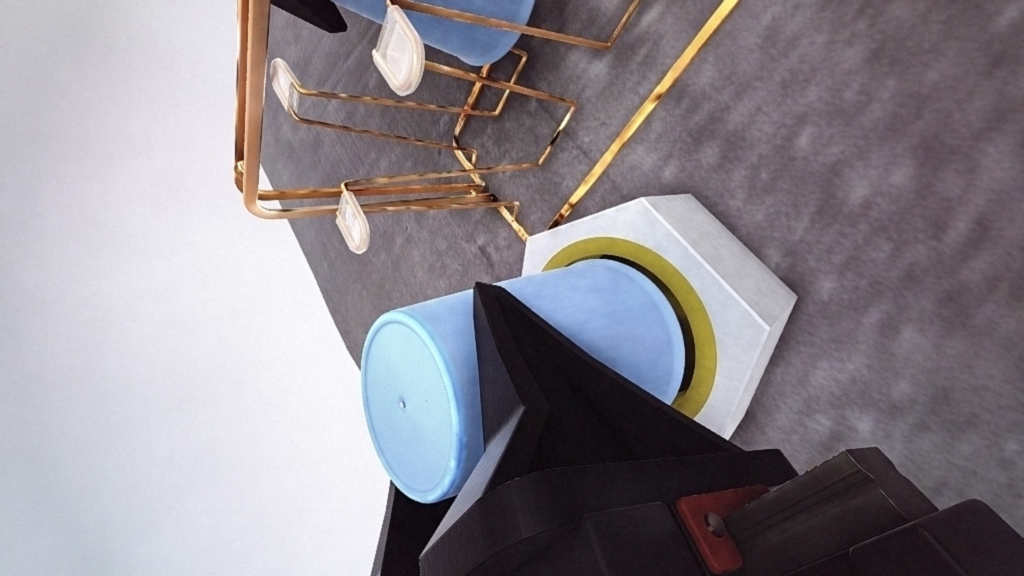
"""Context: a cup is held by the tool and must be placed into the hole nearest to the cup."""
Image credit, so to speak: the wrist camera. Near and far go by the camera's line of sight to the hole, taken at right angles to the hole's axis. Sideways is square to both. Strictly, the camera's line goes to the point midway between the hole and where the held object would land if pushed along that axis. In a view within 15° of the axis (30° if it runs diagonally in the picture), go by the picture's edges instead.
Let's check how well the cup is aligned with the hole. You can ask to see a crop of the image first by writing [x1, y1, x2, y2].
[290, 16, 850, 576]
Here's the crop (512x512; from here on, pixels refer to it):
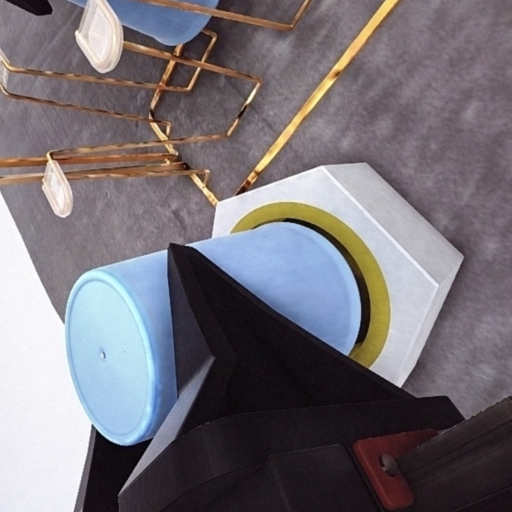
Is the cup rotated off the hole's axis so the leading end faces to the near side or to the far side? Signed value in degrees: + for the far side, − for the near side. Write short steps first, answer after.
Leading end at [282, 299]
50 mm back along its center line: [219, 319]
If it were straight, that would be at [220, 333]
The difference has a component of 5.3 px to the near side
At about 1.51 px/mm, that's 5.3 / 1.51 = 3.5 mm
Its back end leans asin(3.5 / 50) = 4° that way, so its leading end points to the far side
Answer: 4
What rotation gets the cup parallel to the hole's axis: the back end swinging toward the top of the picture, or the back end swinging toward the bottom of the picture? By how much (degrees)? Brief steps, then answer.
Leading end at [282, 299]
50 mm back along its center line: [219, 319]
If it were straight, that would be at [220, 333]
The difference has a component of 12.8 px toward the top of the picture
At about 2.33 px/mm, that's 12.8 / 2.33 = 5.5 mm
Its back end leans asin(5.5 / 50) = 6° that way, so its leading end points toward the bottom of the picture
Answer: 6° down
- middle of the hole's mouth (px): [288, 295]
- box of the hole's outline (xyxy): [229, 217, 370, 370]
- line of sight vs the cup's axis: 34°
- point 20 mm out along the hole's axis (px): [268, 306]
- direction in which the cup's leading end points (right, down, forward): [0.71, -0.07, 0.71]
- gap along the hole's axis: 7.8 mm
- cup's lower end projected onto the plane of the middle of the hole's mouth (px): [289, 295]
